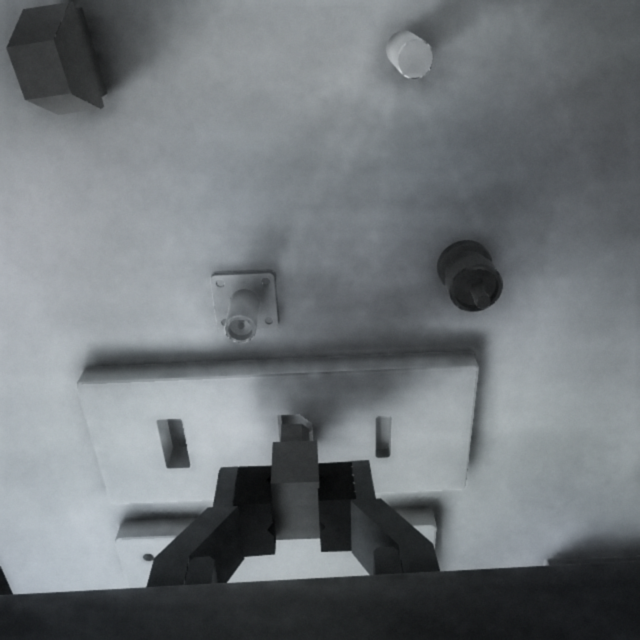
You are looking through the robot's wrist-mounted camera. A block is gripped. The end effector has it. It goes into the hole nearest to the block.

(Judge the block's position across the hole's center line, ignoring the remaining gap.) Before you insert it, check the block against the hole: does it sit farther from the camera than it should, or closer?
Closer
